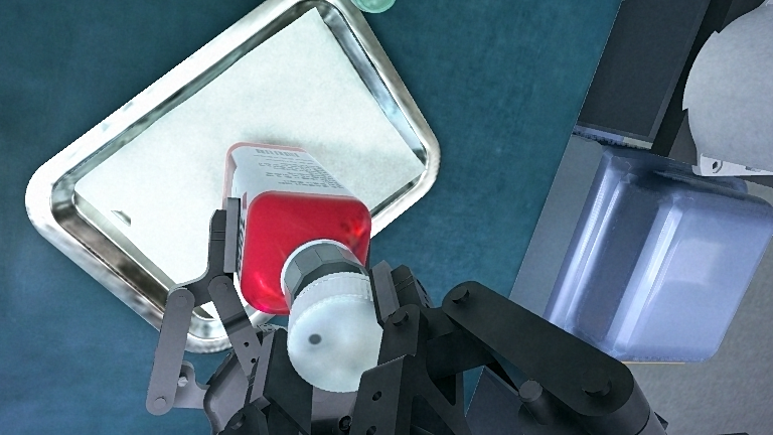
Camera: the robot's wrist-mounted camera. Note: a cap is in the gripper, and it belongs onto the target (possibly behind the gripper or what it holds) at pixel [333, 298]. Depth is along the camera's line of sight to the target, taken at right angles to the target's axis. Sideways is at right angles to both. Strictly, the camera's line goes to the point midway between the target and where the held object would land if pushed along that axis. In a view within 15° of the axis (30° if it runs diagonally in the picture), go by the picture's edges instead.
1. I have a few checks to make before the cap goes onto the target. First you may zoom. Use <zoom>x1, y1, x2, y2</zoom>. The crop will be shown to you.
<zoom>250, 240, 410, 400</zoom>
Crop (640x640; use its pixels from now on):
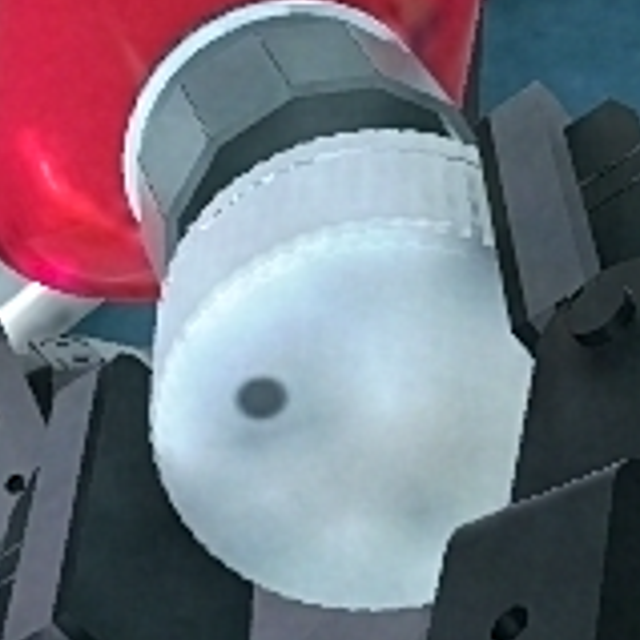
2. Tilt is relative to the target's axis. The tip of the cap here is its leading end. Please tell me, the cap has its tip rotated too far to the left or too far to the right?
Too far to the right.
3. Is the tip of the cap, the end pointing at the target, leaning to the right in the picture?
Yes
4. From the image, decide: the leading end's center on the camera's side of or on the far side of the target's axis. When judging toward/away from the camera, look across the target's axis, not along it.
Far side
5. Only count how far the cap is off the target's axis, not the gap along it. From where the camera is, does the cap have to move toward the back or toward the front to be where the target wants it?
front
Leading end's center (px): (377, 317)
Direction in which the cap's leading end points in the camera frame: [-0.13, -0.36, 0.92]
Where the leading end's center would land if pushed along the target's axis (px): (339, 250)
